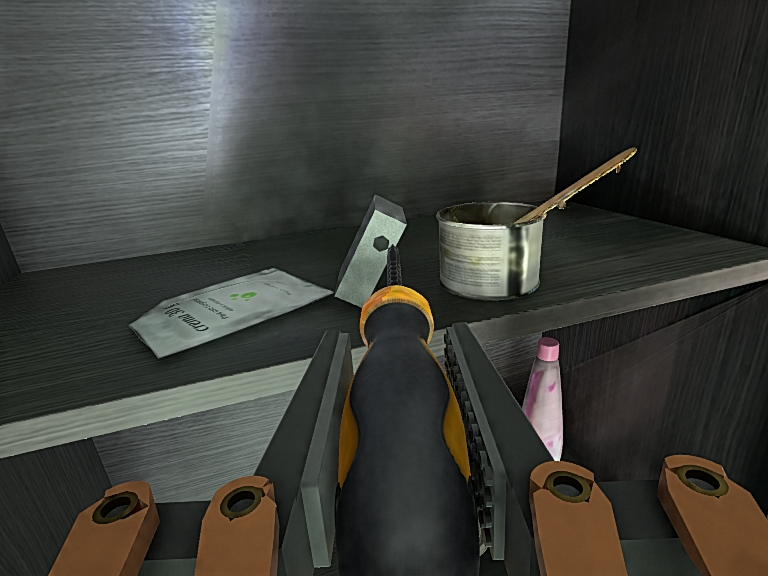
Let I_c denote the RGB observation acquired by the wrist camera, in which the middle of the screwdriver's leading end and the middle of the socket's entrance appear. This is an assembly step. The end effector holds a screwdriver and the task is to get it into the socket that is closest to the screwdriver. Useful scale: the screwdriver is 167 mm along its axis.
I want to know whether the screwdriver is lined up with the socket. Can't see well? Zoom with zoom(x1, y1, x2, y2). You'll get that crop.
zoom(340, 190, 440, 290)
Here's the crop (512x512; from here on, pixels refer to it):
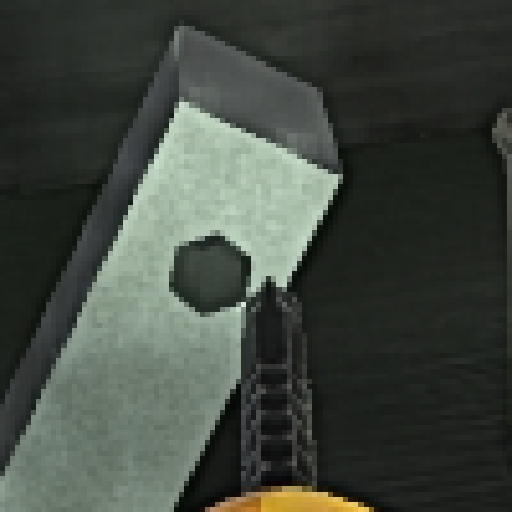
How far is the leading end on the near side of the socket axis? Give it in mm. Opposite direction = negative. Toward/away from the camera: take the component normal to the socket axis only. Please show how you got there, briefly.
Leading end at (269, 286), socket at (210, 274)
Gap along the axis ≈ 26.5 mm
Pushed straight in, it lands at (260, 218)
Its miss has a component of 51.6 px to the near side
Scale that way ≈ 8.59 px/mm
Offset = 51.6 / 8.59 = 6.0 mm
Answer: +6.0
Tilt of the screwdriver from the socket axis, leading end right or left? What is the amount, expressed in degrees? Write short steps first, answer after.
Leading end at (269, 286)
30 mm back along its center line: (275, 410)
If it were straight, that would be at (282, 383)
The difference has a component of 8.9 px left
At about 11.35 px/mm, that's 8.9 / 11.35 = 0.8 mm
Its tail end leans asin(0.8 / 30) = 2° that way, so its leading end points right
Answer: Right, 2°
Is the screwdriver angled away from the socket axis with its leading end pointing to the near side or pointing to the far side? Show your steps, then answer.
Leading end at (269, 286)
30 mm back along its center line: (275, 410)
If it were straight, that would be at (282, 383)
The difference has a component of 26.3 px to the far side
At about 10.7 px/mm, that's 26.3 / 10.7 = 2.5 mm
Its tail end leans asin(2.5 / 30) = 5° that way, so its leading end points to the near side
Answer: Near side
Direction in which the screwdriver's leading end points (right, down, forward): [0.00, -0.46, 0.89]
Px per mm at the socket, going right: 8.8
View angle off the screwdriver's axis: 21°
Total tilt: 5°
